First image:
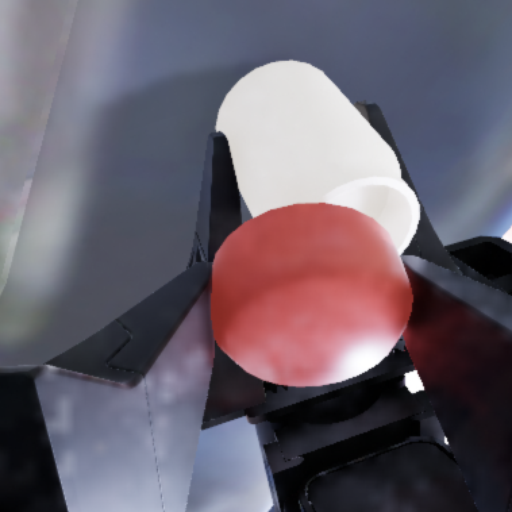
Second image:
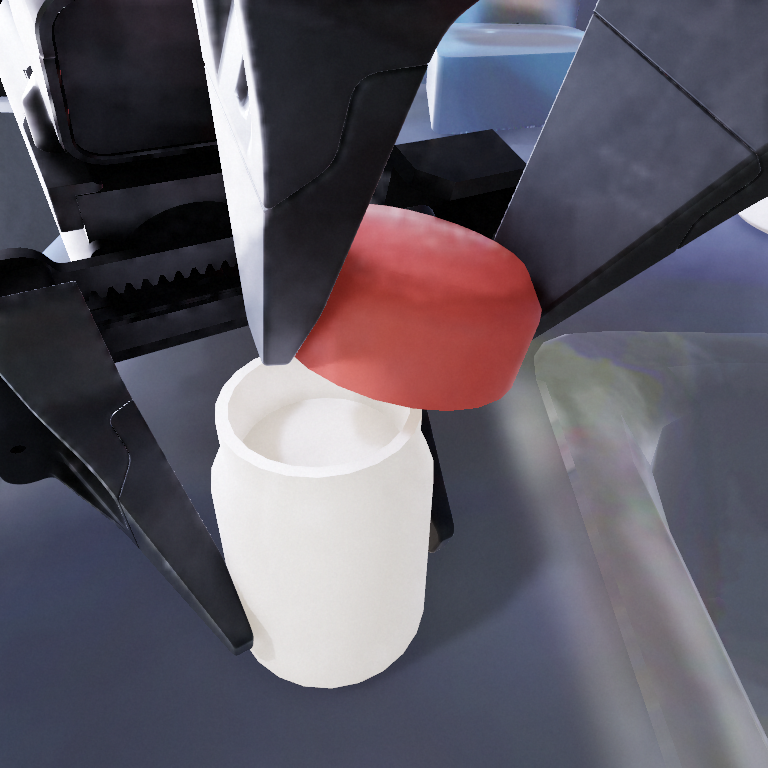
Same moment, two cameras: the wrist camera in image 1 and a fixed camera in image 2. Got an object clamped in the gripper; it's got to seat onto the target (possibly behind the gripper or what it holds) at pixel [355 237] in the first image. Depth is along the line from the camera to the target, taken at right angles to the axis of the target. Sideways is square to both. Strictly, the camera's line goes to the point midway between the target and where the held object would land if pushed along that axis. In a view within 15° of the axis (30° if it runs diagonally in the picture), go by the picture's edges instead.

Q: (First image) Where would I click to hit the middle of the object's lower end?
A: (305, 277)

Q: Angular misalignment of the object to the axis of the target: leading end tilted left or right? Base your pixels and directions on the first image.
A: Right

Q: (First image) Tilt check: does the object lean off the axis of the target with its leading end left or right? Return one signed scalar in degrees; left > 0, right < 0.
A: -13

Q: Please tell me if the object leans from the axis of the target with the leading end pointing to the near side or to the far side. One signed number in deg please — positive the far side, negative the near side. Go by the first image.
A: 6

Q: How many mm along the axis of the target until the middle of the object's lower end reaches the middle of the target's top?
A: 6.9 mm

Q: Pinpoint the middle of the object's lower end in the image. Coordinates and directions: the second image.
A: (396, 337)

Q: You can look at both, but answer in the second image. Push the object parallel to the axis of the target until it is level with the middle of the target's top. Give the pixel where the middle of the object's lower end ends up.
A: (394, 369)

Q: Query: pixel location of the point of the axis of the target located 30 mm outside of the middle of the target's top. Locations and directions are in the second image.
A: (309, 228)

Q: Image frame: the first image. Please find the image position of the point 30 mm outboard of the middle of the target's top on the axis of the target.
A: (420, 334)

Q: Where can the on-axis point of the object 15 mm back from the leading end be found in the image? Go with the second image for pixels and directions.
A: (420, 254)

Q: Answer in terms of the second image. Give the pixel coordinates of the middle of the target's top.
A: (320, 400)

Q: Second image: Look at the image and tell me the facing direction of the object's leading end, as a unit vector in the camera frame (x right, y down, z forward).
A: [-0.24, 0.83, 0.51]

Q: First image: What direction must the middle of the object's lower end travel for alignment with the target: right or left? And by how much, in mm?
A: Right, 14.5 mm

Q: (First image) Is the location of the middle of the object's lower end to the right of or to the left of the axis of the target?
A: Left

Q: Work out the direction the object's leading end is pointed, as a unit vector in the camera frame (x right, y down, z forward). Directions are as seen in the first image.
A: [-0.07, -0.66, 0.75]

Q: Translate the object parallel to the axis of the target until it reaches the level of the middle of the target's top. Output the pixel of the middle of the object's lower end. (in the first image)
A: (295, 256)

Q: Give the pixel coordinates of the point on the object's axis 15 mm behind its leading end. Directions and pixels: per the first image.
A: (313, 331)

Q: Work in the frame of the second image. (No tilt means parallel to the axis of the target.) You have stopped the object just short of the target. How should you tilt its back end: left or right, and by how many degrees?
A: Left, 13°

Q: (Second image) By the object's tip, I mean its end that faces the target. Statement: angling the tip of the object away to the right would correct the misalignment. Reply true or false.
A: true
